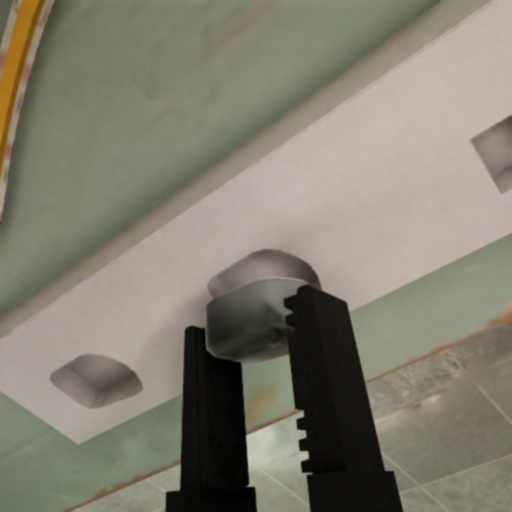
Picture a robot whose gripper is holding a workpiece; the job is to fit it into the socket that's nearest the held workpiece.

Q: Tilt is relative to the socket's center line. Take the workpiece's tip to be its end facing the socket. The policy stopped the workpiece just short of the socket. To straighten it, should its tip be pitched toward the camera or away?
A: Its tip should be pitched away from the camera.
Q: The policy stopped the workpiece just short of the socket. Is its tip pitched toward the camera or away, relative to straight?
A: Its tip is pitched toward the camera.
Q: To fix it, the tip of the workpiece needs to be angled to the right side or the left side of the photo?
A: It needs to be angled to the right side.
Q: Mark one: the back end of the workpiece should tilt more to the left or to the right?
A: left
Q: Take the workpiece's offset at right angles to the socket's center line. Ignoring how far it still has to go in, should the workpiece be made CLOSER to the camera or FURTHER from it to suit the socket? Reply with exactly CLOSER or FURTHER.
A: FURTHER
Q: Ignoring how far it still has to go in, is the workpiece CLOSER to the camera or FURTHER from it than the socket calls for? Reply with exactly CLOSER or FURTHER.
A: CLOSER
